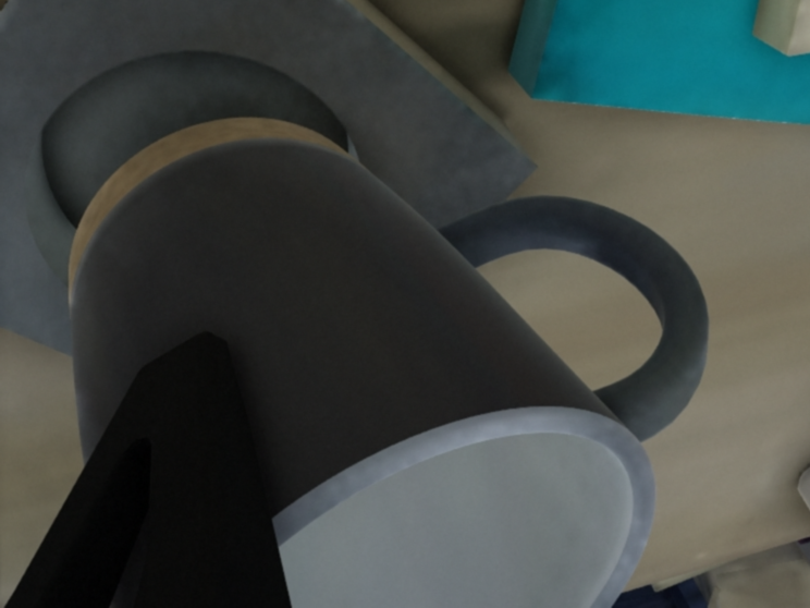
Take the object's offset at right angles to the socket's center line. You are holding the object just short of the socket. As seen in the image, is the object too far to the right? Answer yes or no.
Yes

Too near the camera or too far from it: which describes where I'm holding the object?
Too far from it.

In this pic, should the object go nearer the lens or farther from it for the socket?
Nearer

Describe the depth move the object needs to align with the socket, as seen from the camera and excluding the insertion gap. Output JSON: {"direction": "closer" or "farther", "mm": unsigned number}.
{"direction": "closer", "mm": 7.8}

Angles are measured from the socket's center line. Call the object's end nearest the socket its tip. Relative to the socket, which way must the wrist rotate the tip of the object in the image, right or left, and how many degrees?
Right, 11.4 degrees

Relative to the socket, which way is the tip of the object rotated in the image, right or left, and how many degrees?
Left, 11.4 degrees

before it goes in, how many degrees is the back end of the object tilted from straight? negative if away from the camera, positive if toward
+2.7°
